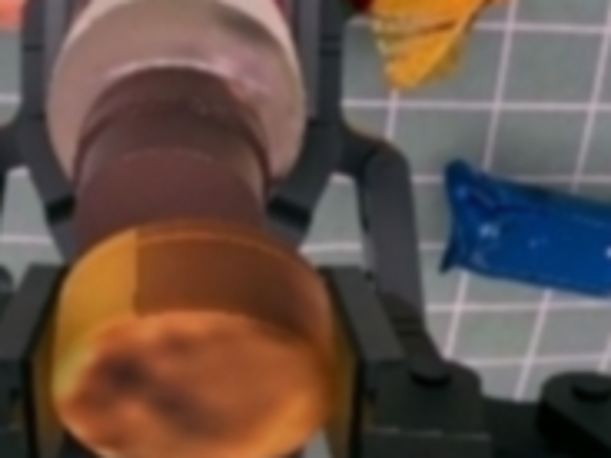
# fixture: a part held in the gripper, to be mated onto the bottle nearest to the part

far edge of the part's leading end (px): (190, 398)
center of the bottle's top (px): (168, 230)
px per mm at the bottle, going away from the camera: 4.5
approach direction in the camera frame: [0.00, -0.46, 0.89]
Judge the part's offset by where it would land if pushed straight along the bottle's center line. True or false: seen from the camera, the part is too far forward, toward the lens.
True
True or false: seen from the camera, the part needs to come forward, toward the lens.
False
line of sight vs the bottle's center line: 36°
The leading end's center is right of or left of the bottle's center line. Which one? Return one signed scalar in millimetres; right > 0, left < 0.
+4.6
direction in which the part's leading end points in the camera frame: [-0.01, -0.56, 0.83]
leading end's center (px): (194, 317)
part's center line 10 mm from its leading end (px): (194, 369)
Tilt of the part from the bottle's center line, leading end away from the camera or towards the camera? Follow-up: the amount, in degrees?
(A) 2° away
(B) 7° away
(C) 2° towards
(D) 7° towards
D
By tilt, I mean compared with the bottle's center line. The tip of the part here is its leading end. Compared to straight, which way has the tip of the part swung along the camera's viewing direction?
Toward the camera
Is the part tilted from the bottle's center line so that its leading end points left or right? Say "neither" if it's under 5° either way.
neither
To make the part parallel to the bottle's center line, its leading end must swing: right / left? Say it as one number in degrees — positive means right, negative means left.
+1
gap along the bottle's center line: 32.8 mm
